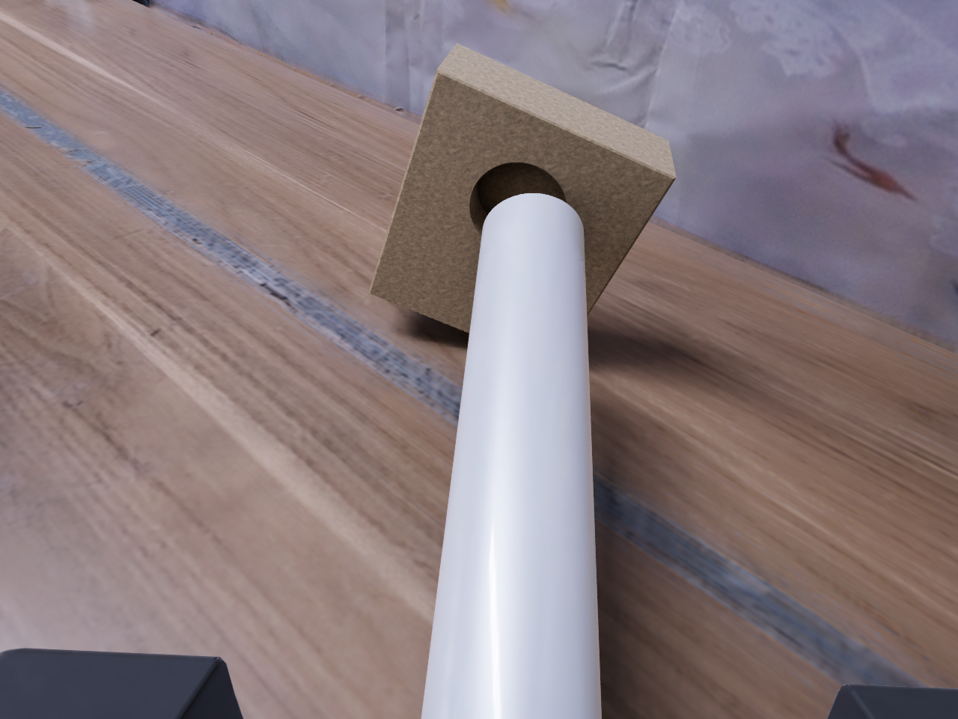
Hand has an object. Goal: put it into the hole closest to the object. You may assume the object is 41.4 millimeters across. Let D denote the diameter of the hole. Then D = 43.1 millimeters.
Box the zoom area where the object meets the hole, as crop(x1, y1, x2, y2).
crop(270, 90, 750, 570)
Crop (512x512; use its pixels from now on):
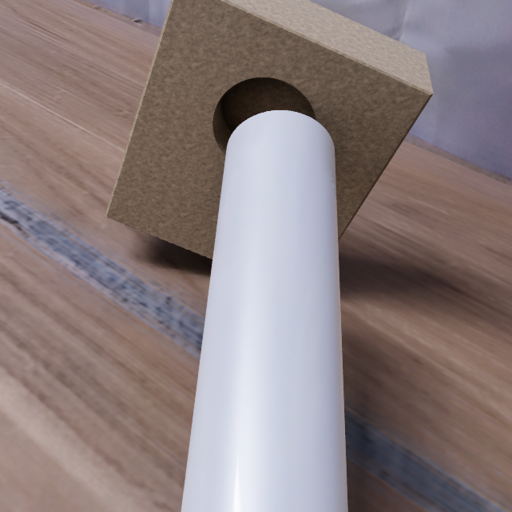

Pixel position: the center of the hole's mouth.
[264, 128]

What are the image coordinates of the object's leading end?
[280, 152]

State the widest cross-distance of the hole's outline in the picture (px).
104 px

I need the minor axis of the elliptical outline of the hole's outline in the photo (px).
96 px

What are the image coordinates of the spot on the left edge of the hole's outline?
[213, 117]

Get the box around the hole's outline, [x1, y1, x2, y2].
[213, 77, 316, 174]

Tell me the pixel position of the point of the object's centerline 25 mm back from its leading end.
[278, 197]

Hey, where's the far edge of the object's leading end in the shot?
[269, 191]

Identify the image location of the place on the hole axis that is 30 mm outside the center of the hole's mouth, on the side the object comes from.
[255, 164]

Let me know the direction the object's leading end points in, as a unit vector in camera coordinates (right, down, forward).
[0.08, -0.78, 0.62]

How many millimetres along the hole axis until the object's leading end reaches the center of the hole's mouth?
21.1 mm

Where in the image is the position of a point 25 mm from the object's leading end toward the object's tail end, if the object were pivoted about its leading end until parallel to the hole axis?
[273, 186]

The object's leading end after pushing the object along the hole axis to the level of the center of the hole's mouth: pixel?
[285, 127]

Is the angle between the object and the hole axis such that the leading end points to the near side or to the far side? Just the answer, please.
Near side

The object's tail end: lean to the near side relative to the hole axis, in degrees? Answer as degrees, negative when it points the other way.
-10

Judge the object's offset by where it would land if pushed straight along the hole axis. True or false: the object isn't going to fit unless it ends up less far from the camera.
False

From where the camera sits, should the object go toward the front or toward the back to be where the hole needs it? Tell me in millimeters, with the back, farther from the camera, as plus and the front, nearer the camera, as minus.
+2.1 mm

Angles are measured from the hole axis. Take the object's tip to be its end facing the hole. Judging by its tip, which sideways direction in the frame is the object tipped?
Left

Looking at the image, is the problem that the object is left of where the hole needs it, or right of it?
It's right of it.

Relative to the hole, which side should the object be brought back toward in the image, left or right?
Left
